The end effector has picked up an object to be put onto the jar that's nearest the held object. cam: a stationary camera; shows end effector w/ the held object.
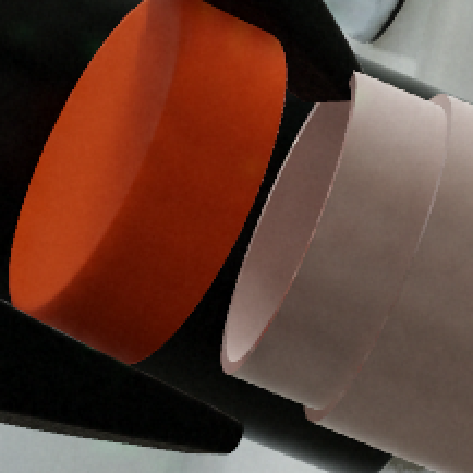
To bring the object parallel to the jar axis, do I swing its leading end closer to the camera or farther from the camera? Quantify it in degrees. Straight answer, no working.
Closer, 8 degrees
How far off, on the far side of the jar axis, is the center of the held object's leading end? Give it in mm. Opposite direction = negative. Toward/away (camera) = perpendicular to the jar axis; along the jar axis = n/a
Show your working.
Leading end at x=194, y=199, jar at x=287, y=221
Gap along the axis ≈ 16.1 mm
Pushed straight on, it lands at x=291, y=239
Its miss has a component of 10.5 px closer to the camera
Scale that way ≈ 1.14 px/mm
Offset = 10.5 / 1.14 = 9.2 mm
Answer: -9.2
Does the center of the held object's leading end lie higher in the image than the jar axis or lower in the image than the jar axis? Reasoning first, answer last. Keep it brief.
Leading end at x=194, y=199, jar at x=287, y=221
Gap along the axis ≈ 16.1 mm
Pushed straight on, it lands at x=291, y=239
Its miss has a component of 15.5 px down in the image
Scale that way ≈ 6.56 px/mm
Offset = 15.5 / 6.56 = 2.4 mm
Answer: Lower
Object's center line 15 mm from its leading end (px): x=108, y=159
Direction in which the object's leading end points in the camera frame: [0.86, 0.40, 0.30]
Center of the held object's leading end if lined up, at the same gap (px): x=191, y=181
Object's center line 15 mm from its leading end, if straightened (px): x=103, y=162
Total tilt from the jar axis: 9 degrees
